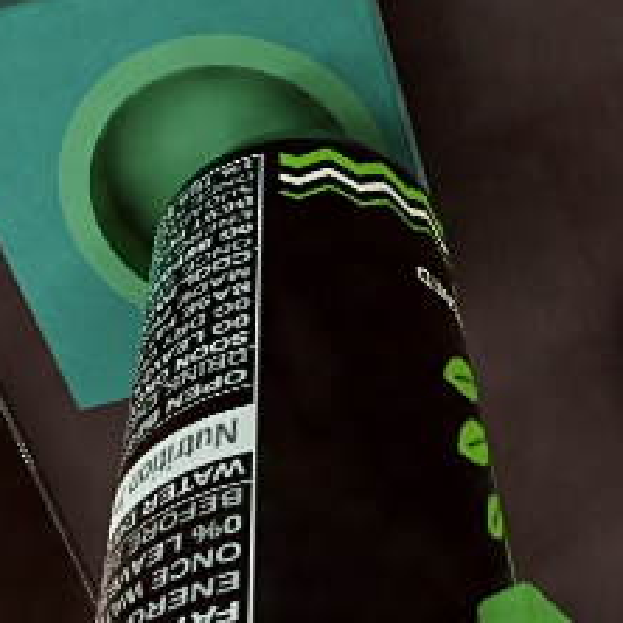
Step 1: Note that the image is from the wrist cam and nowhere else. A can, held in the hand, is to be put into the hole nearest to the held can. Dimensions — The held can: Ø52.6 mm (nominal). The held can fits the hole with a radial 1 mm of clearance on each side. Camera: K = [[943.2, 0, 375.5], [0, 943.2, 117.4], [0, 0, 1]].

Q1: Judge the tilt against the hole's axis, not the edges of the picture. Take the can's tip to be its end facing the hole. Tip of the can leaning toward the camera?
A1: Yes
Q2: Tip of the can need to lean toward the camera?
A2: No
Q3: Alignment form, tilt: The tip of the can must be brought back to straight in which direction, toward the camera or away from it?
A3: The tip must be brought back 11.9° away from the camera.
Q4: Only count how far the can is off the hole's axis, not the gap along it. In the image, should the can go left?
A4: Yes
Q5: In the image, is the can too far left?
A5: No
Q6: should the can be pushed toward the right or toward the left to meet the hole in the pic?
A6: toward the left
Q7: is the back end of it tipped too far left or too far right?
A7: right
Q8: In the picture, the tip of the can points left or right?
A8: left
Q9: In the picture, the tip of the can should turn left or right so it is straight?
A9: right
